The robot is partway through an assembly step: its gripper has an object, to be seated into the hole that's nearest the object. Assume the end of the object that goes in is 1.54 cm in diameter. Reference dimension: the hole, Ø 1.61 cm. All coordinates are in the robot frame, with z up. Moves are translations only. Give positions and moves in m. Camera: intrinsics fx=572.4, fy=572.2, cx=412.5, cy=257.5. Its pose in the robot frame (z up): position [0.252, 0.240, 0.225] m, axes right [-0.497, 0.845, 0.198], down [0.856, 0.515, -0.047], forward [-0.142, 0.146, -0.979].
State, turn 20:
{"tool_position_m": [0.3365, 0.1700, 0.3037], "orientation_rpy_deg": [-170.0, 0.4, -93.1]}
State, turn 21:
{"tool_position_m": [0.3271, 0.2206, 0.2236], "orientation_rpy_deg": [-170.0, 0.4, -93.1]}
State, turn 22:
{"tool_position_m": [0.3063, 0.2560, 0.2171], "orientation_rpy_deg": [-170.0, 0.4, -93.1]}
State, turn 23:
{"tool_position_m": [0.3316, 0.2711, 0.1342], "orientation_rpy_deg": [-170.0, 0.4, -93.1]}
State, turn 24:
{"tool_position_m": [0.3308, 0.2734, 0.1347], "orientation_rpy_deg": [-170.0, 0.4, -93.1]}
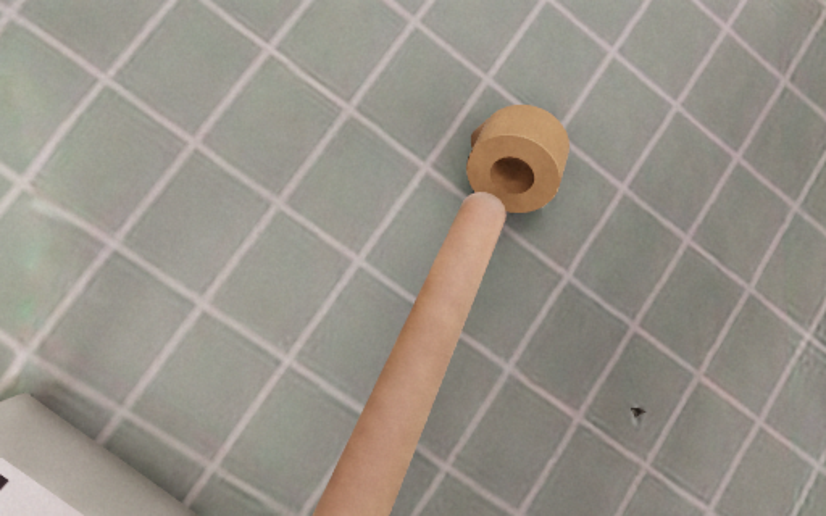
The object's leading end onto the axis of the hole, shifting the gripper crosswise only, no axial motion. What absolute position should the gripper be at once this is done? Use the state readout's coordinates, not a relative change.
[0.3304, 0.2778, 0.1355]

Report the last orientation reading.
[-170.0, 0.4, -93.1]
